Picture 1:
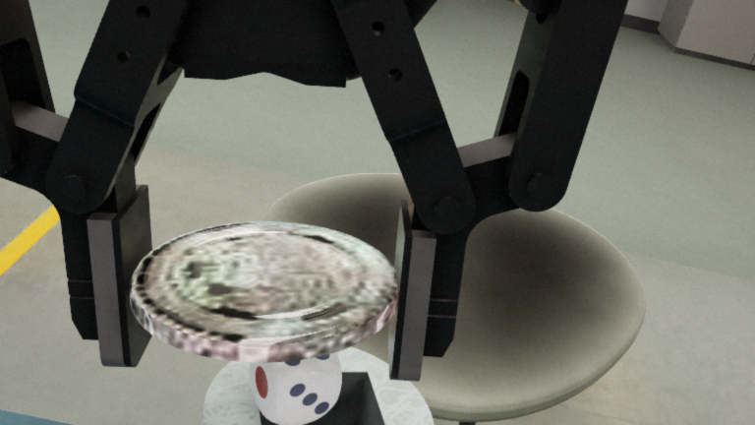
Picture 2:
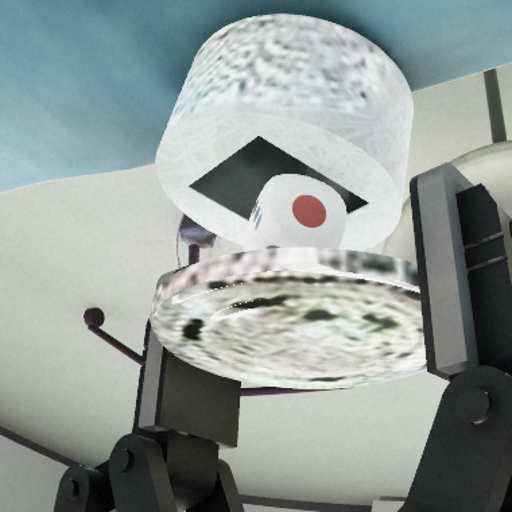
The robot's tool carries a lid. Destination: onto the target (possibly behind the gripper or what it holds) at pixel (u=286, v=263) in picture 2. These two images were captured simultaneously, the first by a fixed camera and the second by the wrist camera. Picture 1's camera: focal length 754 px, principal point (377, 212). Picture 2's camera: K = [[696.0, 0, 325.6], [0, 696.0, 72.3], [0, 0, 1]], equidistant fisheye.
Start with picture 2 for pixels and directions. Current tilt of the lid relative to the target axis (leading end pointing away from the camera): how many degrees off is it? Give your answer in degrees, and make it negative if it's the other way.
1
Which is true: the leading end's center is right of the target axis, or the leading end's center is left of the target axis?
right
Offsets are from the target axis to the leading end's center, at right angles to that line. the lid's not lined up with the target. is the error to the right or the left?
to the right
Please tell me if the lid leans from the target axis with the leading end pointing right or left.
left
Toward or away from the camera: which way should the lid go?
Away from the camera
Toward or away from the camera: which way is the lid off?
Toward the camera
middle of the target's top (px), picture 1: (300, 347)
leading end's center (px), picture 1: (267, 287)
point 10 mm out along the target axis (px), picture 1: (306, 313)
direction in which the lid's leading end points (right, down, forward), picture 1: [-0.06, 0.92, 0.38]
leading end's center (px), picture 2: (310, 323)
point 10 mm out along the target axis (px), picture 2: (276, 306)
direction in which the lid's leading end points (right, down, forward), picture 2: [0.00, -0.72, 0.69]
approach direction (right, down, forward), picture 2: [0.17, -0.71, 0.68]
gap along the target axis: 15 mm
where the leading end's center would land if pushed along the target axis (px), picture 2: (323, 256)
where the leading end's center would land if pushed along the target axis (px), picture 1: (259, 339)
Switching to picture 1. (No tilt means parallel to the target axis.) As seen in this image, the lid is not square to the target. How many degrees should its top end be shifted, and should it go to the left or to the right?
8 degrees, to the right
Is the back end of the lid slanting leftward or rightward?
It slants leftward.
